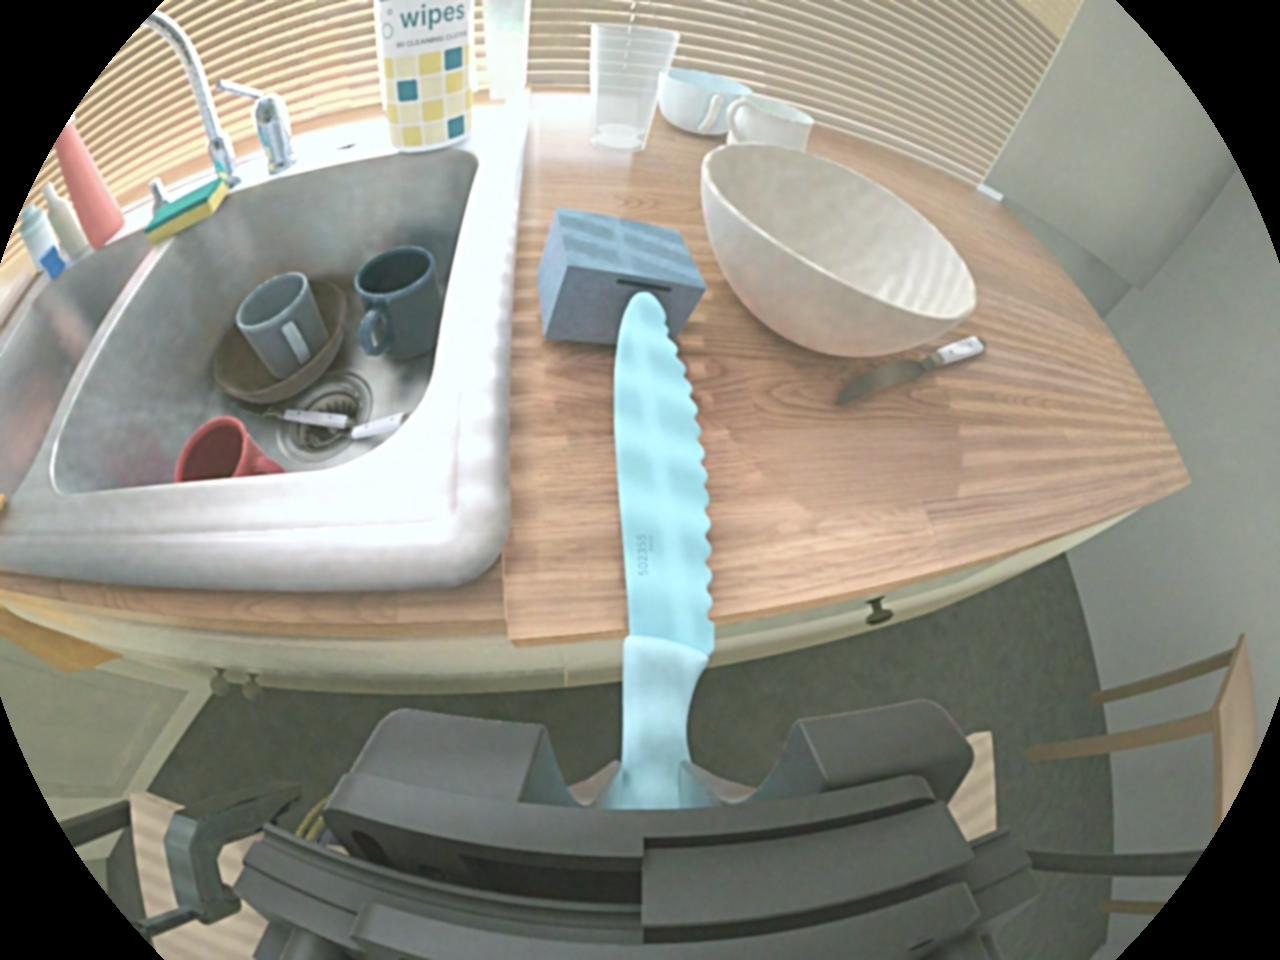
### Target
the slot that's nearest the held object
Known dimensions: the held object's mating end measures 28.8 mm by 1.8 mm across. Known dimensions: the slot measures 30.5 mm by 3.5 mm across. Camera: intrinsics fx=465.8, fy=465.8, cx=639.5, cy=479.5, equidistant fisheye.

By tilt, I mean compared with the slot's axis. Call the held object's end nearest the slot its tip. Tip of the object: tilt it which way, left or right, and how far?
12.2° to the left
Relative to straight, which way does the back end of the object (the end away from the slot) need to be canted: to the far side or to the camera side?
Camera side
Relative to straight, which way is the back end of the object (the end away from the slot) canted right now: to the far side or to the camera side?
Far side
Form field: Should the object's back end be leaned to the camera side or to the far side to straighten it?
The back end should be leaned 2.3° to the camera side.
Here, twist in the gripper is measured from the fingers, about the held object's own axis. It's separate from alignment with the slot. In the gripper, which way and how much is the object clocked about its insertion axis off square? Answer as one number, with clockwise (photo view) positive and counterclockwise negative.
22.2°
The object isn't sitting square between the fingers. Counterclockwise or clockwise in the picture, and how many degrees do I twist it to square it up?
Counterclockwise, 22.2°
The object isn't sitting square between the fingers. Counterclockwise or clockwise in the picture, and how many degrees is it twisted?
Clockwise, 22.2°
